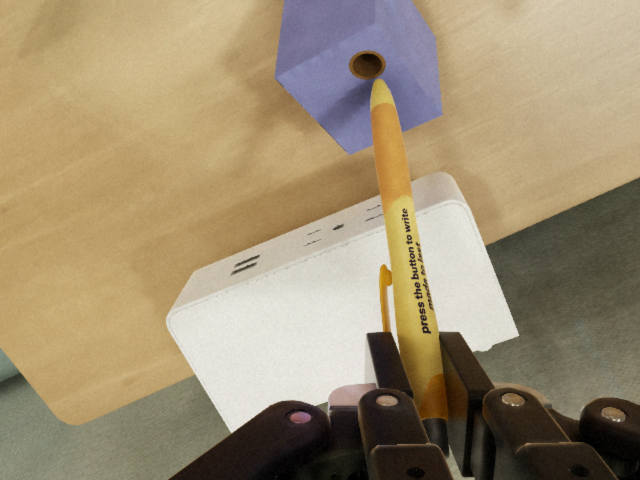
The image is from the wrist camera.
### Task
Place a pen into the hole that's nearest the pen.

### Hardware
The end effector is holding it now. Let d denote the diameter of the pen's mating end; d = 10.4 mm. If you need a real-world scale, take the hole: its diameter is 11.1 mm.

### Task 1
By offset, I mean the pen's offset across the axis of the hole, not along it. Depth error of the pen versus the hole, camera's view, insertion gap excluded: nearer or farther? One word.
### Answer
farther
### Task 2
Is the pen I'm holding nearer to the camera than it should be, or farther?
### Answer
It's farther than it should be.
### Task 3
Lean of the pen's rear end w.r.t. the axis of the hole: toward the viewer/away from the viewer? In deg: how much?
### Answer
1° toward
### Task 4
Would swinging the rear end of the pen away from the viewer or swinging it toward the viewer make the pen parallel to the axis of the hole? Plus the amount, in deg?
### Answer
1° away
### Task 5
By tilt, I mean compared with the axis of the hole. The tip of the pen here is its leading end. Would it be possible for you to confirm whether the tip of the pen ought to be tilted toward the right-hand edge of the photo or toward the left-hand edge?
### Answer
It ought to be tilted toward the right-hand edge.
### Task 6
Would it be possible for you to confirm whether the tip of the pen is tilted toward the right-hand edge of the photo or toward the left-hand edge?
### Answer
It is tilted toward the left-hand edge.
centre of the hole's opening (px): (367,65)
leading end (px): (378,82)
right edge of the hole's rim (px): (382,64)
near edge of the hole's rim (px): (367,53)
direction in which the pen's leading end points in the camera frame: [-0.05, -0.82, 0.57]
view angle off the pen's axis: 41°
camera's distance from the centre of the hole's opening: 23.4 cm
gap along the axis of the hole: 3.1 mm
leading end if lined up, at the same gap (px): (367,71)
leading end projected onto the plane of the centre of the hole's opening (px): (378,76)
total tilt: 5°
